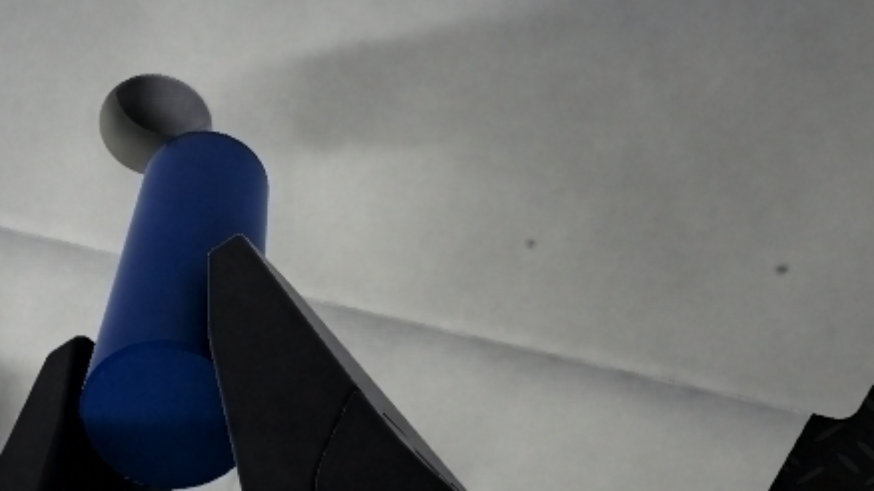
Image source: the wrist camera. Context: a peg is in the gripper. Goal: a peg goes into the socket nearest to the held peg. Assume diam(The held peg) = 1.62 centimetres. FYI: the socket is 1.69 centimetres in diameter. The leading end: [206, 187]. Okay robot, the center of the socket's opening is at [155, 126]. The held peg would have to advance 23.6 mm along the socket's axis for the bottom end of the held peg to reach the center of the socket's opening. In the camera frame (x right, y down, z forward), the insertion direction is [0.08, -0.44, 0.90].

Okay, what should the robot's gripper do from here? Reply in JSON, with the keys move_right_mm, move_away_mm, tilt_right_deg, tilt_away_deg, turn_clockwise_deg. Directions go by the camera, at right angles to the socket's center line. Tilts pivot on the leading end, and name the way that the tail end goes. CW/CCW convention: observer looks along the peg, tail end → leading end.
{"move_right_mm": -8.8, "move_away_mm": 5.7, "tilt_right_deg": 0, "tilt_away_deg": 5, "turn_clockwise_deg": 0}
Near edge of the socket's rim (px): [167, 76]
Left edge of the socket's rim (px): [100, 112]
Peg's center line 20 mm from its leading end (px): [193, 263]
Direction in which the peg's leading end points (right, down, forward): [0.06, -0.37, 0.93]
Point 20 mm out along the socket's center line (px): [135, 194]
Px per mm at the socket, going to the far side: 5.9
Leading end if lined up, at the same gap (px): [131, 207]
